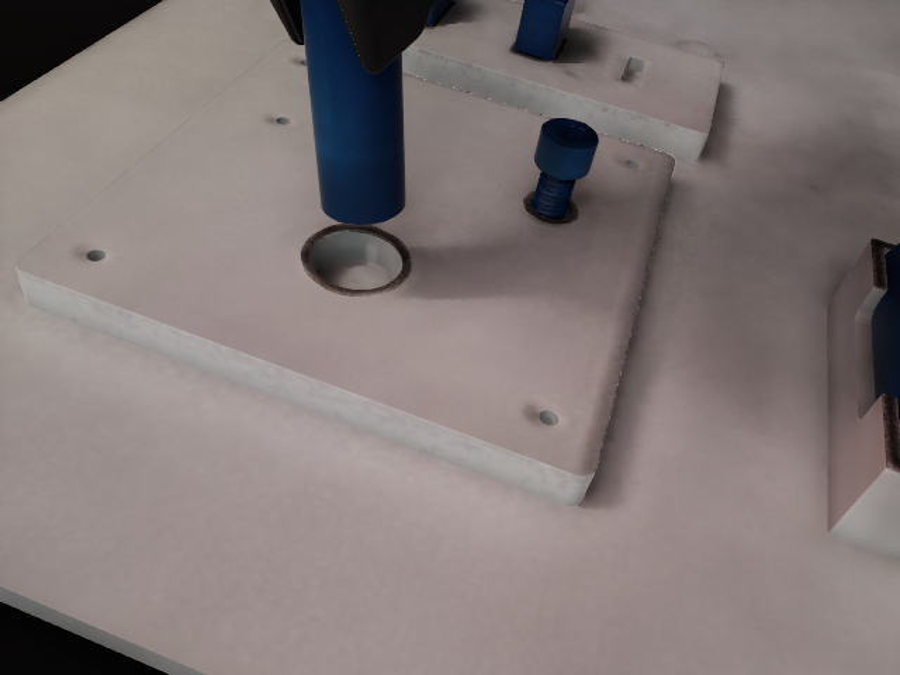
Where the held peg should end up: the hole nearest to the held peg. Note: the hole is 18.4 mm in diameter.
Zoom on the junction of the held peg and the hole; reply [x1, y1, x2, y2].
[210, 50, 570, 410]
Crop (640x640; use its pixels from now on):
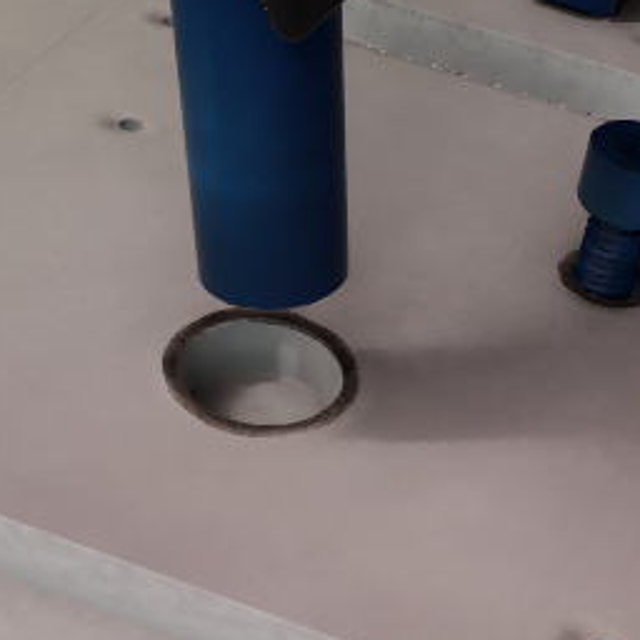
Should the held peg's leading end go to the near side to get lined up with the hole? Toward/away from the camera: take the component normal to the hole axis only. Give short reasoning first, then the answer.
Lower end at [274, 273], hole at [262, 370]
Gap along the axis ≈ 15.9 mm
Pushed straight in, it lands at [263, 388]
Its miss has a component of 18.2 px to the near side
Scale that way ≈ 5.81 px/mm
Offset = 18.2 / 5.81 = 3.1 mm
Answer: no
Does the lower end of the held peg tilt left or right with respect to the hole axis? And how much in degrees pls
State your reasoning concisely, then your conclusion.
Lower end at [274, 273]
20 mm back along its center line: [262, 90]
If it were straight, that would be at [289, 102]
The difference has a component of 28.6 px left
At about 10.62 px/mm, that's 28.6 / 10.62 = 2.7 mm
Its tail end leans asin(2.7 / 20) = 8° that way, so its lower end points right
Answer: 8° right
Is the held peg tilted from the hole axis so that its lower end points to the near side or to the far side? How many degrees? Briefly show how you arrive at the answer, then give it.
If it were straight, the held peg would be seen about 53° from end-on
It's seen about 60° from end-on
Its tail end leans 60 - 53 = 7° to the far side, so its lower end points to the near side
Answer: 7° to the near side
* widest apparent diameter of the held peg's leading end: 151 px
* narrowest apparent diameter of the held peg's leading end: 76 px
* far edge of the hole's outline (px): [266, 318]
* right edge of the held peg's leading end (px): [349, 273]
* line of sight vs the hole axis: 50°
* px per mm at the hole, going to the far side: 5.7
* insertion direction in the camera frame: [-0.15, 0.69, 0.71]
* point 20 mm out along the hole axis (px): [275, 223]
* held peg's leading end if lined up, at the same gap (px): [272, 255]
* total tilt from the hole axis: 10°
